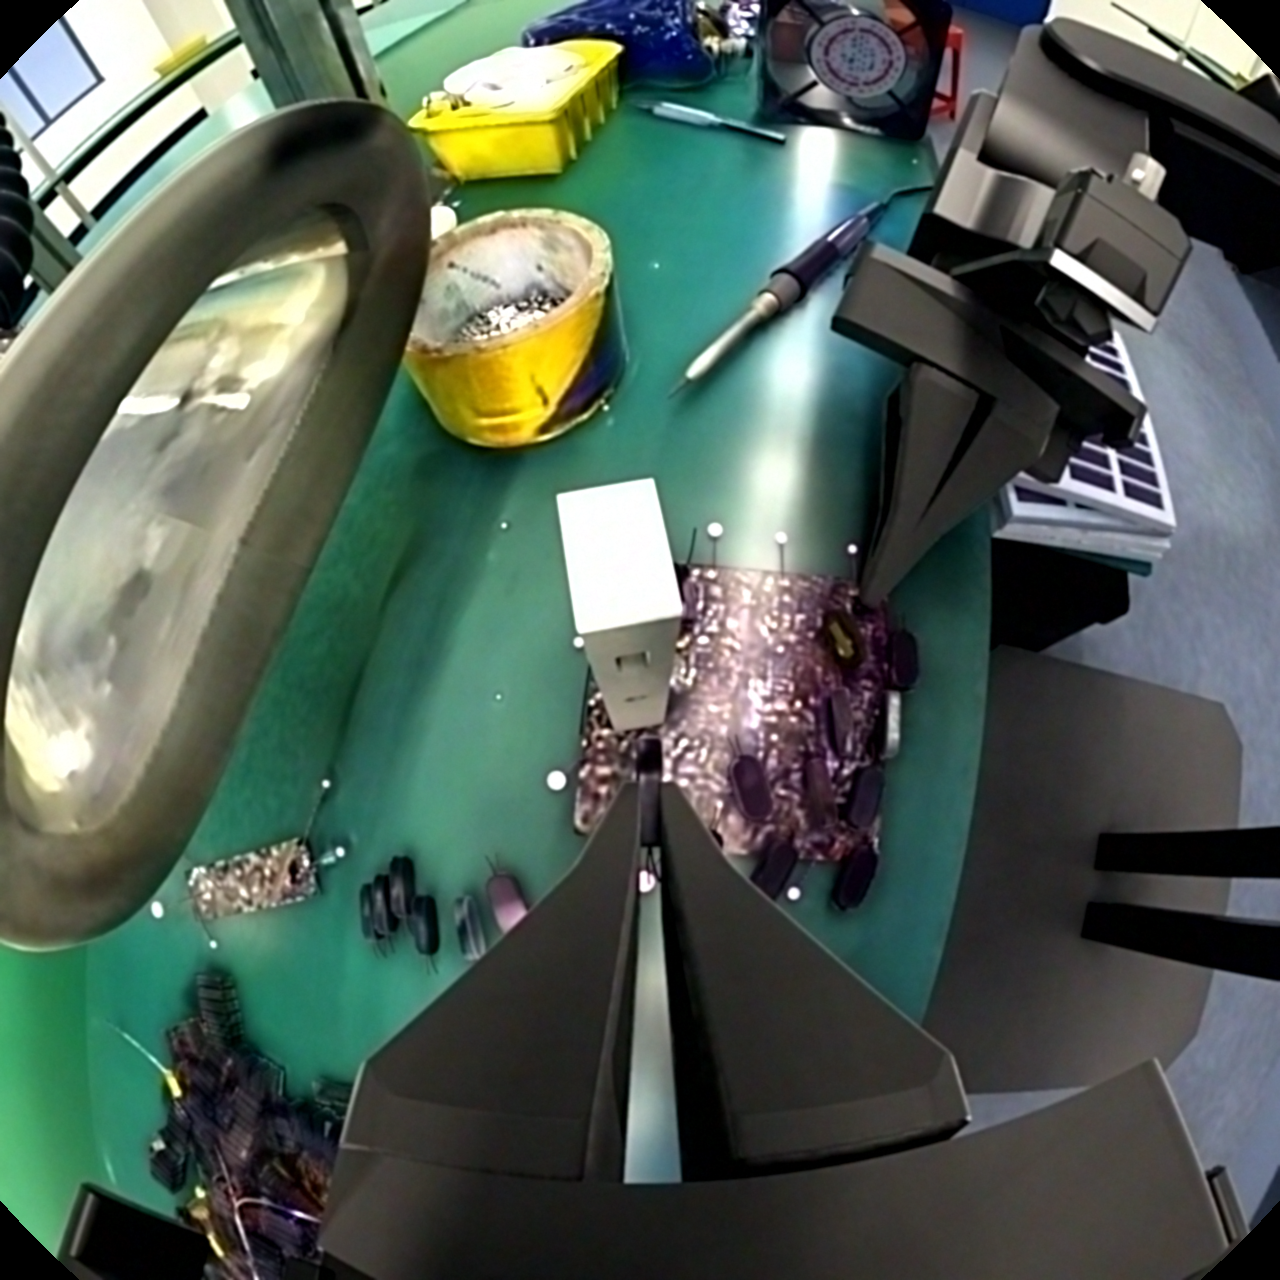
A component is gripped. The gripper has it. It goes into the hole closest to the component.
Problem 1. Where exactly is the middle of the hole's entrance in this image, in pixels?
[632, 662]
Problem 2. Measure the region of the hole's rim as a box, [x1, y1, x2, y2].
[614, 650, 649, 673]
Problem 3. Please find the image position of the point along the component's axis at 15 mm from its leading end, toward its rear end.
[649, 813]
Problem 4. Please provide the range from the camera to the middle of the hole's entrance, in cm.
11.0 cm
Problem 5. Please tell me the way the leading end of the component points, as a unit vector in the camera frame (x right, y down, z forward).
[-0.01, -0.96, 0.29]
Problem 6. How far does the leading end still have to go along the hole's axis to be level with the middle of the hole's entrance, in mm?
13.2 mm
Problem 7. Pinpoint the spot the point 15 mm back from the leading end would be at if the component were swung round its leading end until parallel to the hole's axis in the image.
[663, 812]
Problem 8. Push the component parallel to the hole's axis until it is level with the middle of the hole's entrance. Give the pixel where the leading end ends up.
[636, 672]
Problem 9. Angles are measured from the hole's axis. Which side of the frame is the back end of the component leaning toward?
Left
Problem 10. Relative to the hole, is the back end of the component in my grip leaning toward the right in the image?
No
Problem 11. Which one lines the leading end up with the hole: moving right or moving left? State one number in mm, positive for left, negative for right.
0.4
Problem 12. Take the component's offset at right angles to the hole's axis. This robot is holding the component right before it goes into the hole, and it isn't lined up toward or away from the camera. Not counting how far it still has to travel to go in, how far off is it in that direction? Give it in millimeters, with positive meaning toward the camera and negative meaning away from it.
-8.2 mm
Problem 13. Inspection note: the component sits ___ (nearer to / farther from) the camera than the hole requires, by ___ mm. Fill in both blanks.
Farther from, 8.2 mm
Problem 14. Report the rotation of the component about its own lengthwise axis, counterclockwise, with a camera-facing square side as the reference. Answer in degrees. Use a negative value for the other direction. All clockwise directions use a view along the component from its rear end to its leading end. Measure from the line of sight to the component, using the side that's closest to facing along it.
0
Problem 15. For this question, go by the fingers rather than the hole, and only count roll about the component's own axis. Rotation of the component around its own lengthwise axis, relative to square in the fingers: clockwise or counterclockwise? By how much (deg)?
0 deg
